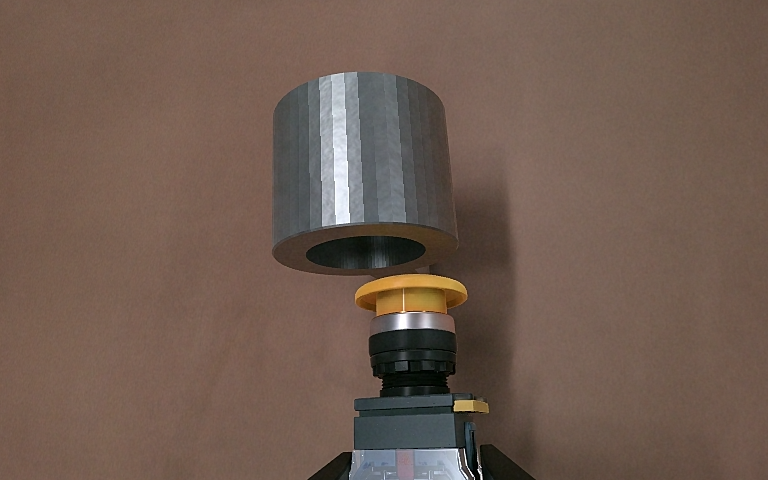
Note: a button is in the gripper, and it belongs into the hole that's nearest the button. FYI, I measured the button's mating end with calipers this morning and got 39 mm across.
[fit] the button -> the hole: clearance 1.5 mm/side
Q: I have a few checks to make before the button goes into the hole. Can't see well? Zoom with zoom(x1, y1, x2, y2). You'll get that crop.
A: zoom(210, 130, 560, 480)
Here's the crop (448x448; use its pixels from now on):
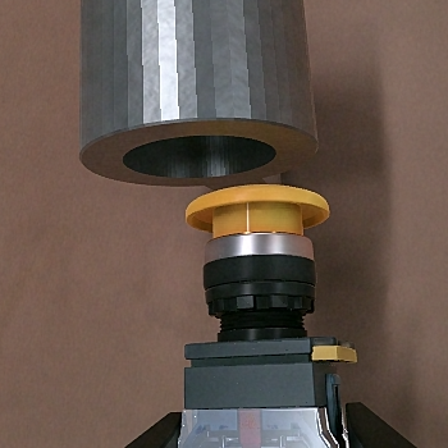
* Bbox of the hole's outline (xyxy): [122, 135, 276, 178]
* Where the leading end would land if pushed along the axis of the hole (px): (253, 159)
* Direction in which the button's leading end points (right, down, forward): [-0.03, -0.93, 0.36]

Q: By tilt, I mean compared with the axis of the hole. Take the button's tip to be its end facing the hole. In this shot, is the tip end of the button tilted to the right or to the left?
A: It's tilted to the right.

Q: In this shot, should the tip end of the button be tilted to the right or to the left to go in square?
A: It should be tilted to the left.
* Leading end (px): (256, 197)
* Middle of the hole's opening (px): (199, 158)
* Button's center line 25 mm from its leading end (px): (260, 289)
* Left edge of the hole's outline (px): (123, 163)
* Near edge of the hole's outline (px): (195, 135)

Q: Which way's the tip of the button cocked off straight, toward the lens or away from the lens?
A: Away

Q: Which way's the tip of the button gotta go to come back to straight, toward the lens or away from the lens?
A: Toward

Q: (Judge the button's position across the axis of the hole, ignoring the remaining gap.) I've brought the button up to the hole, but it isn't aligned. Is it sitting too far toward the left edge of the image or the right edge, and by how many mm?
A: The right edge, 15 mm

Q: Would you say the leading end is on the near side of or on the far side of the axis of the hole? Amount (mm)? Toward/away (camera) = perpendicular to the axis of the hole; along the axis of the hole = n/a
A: 4 mm to the far side

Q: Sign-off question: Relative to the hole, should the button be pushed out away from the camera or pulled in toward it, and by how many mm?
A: In toward the camera, 4 mm
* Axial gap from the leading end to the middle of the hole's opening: 11 mm
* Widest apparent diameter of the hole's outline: 154 px
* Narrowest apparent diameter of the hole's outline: 42 px
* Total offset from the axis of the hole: 16 mm
